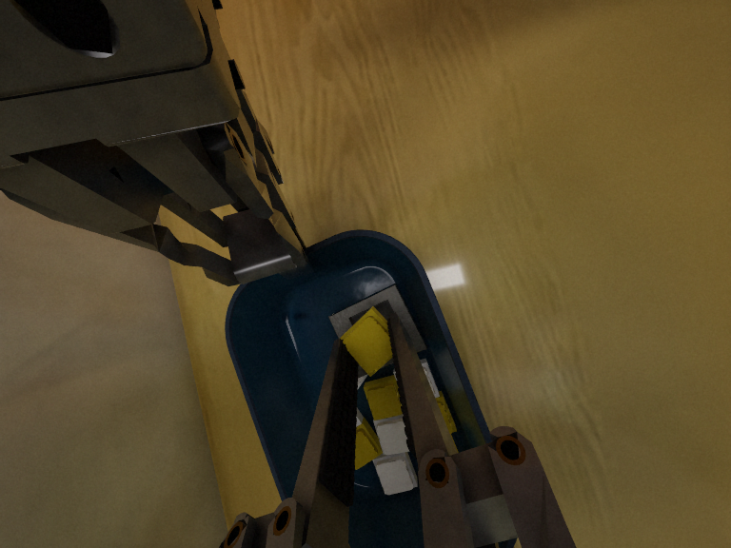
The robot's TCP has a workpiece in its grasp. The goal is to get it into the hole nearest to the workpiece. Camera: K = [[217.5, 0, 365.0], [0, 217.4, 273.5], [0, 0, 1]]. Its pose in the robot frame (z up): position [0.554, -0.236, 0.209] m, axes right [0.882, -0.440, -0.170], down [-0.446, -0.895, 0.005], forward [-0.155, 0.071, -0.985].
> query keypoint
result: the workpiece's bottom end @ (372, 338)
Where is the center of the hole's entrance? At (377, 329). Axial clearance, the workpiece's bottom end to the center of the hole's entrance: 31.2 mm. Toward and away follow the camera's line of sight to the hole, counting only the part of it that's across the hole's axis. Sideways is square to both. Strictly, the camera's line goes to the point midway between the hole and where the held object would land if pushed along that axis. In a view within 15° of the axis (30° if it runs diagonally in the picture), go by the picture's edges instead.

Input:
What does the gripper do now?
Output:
Turn the workpiece 18° clockwise, as seen from its rear end. Then slide it straight in.

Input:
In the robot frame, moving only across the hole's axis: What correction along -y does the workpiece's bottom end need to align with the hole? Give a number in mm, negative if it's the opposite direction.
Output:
1.3

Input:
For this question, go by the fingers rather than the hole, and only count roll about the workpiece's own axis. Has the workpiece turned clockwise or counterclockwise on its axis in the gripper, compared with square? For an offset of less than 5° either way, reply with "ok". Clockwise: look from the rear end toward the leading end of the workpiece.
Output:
Counterclockwise

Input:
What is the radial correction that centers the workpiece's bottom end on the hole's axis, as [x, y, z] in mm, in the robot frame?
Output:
[-1.2, -1.3, 0.0]

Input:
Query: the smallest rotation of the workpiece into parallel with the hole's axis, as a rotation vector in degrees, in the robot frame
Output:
[0, 1, 0]

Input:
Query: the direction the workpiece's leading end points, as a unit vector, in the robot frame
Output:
[0.02, 0.01, -1.00]

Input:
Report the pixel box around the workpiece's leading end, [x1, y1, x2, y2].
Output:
[341, 305, 405, 370]

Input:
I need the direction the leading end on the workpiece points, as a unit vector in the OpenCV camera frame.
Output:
[0.18, -0.02, 0.98]

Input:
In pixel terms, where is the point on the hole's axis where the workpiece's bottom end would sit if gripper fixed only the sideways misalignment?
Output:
(372, 340)

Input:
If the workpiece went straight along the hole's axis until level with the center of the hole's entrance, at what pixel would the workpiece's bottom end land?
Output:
(378, 327)
